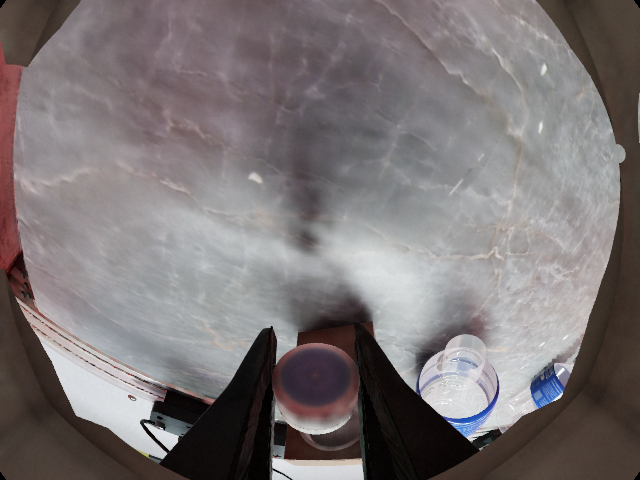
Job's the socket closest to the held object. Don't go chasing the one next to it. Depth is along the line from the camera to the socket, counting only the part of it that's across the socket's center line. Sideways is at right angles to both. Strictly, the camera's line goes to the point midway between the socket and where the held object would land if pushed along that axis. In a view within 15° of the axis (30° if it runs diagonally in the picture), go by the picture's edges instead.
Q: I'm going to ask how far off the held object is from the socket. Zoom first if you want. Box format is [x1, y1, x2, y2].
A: [240, 340, 380, 480]
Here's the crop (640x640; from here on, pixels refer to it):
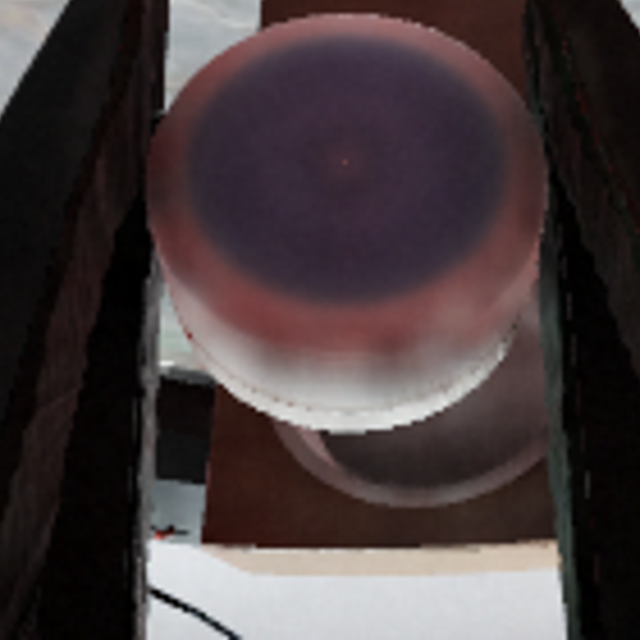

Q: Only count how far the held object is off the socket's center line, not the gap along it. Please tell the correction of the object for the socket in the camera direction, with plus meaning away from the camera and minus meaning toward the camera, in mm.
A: +2 mm

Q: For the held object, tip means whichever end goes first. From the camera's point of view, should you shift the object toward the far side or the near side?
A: The far side

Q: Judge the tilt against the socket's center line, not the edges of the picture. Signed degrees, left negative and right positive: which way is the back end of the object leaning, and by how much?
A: +13°

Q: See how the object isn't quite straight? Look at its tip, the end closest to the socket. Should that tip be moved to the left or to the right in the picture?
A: Right
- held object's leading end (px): [350, 268]
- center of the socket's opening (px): [424, 348]
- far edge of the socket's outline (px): [345, 247]
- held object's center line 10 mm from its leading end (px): [347, 218]
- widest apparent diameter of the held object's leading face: 358 px
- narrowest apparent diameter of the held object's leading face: 308 px
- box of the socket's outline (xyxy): [277, 218, 576, 488]
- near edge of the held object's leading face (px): [450, 405]
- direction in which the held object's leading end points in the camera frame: [0.01, 0.84, 0.54]
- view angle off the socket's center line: 24 degrees
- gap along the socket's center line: 27 mm
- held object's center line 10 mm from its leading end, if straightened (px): [313, 220]
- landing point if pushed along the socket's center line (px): [427, 365]
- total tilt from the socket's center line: 15 degrees
